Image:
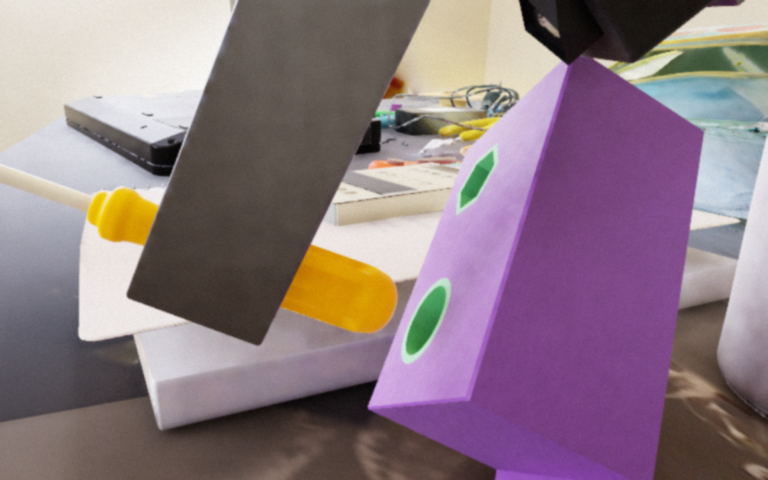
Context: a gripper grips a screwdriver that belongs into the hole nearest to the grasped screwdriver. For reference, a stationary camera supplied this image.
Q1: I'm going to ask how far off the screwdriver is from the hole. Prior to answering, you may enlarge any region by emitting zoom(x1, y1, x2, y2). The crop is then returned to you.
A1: zoom(260, 200, 500, 440)
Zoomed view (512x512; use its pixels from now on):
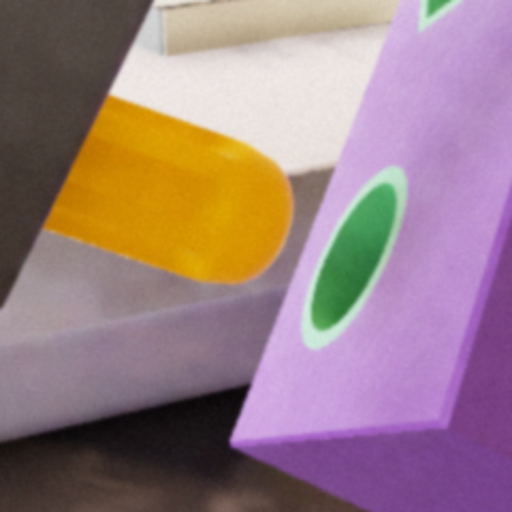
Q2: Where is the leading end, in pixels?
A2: (279, 231)
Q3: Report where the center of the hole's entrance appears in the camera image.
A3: (352, 255)
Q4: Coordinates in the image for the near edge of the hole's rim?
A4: (376, 267)
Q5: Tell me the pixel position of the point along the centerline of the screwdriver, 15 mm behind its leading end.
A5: (132, 180)
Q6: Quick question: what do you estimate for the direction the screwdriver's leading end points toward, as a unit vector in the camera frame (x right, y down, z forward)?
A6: [0.91, 0.34, 0.22]
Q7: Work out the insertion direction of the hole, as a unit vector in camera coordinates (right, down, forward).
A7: [0.87, 0.46, 0.18]
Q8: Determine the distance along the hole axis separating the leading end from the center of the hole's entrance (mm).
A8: 12 mm
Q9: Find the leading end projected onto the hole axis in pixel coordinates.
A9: (259, 208)
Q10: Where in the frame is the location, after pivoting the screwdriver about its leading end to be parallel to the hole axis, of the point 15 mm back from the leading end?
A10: (140, 160)
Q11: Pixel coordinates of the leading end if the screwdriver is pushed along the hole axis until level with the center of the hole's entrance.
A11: (381, 283)
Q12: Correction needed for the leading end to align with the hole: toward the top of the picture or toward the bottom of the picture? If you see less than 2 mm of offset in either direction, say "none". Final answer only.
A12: none
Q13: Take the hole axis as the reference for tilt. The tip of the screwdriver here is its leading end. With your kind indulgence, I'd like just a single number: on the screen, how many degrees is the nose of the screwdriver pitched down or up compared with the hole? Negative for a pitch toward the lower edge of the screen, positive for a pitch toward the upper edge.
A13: +8°
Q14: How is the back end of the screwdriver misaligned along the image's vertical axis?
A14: Tilted down
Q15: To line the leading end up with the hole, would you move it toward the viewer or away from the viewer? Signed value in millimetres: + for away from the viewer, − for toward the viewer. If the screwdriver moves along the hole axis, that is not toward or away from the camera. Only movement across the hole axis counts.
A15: 12
